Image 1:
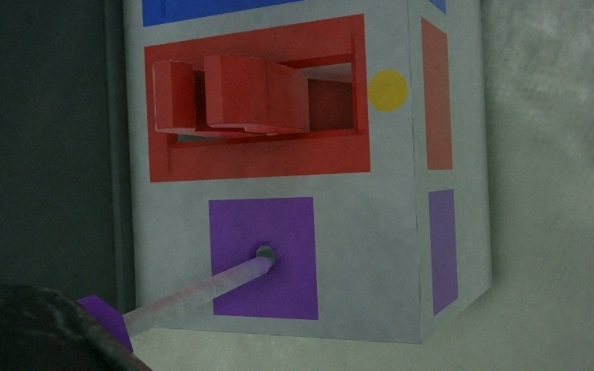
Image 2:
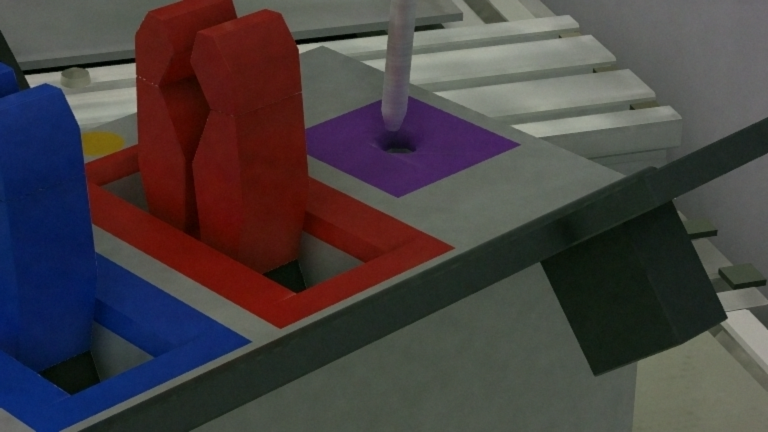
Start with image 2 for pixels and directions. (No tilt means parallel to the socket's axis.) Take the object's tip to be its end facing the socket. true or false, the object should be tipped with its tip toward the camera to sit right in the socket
false
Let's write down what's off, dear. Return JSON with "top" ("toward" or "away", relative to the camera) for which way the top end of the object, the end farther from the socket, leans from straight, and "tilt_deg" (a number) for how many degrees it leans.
{"top": "away", "tilt_deg": 4}
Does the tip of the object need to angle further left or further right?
Further right
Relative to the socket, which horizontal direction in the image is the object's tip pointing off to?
Left
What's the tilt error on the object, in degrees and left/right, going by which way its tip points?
4° left
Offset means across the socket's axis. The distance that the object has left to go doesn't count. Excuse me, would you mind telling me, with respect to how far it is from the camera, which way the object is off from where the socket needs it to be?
Too far from the camera
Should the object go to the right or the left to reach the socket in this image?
The right
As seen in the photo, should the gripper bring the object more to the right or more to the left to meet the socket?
It should bring it more to the right.
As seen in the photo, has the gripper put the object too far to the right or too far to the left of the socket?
It has put it too far to the left.
